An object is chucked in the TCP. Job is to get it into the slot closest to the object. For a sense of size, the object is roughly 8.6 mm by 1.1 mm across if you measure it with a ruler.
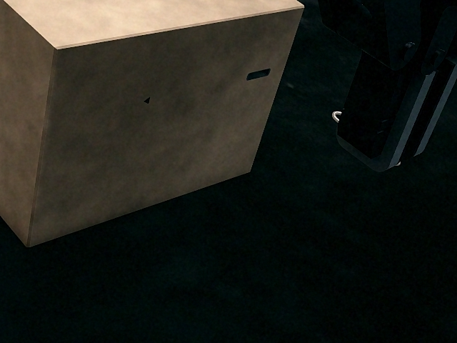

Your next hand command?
Swing the object's rear end 3 degrees up in the image and 2 degrees towards the camera, pivoting on its leading end. Turn it 9 degrees counterclockwise, as seen from its rear end. Shift the object 6 mm down in the image and 2 mm towards the camera. Then guide it straight in.
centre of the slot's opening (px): (258, 74)
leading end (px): (334, 111)
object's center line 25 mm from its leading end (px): (388, 157)
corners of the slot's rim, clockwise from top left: (249, 73), (269, 68), (267, 75), (247, 80)
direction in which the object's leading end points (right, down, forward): [-0.63, -0.62, 0.47]
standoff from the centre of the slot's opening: 32 mm
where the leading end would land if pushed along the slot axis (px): (270, 63)
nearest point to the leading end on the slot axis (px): (321, 123)
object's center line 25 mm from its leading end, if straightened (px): (390, 153)
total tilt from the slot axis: 4 degrees
